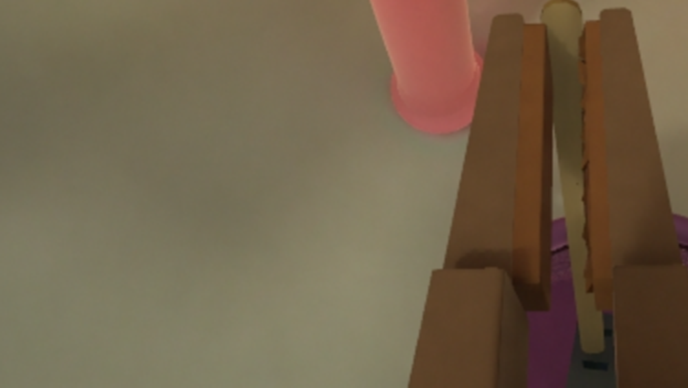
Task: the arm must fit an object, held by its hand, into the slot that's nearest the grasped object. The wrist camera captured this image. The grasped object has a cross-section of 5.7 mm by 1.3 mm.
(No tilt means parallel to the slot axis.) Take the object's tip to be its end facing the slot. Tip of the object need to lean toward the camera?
Yes

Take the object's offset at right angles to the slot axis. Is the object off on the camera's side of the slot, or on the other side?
the other side

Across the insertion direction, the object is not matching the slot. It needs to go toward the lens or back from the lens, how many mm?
Toward the lens, 2.9 mm.

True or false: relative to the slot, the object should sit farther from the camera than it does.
False

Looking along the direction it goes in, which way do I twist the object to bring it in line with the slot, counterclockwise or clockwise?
Twist it 9° clockwise.

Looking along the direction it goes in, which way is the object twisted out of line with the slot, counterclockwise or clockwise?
It's twisted 9° counterclockwise out of line.

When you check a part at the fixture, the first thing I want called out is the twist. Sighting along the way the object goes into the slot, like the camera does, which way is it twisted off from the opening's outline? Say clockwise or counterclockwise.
counterclockwise
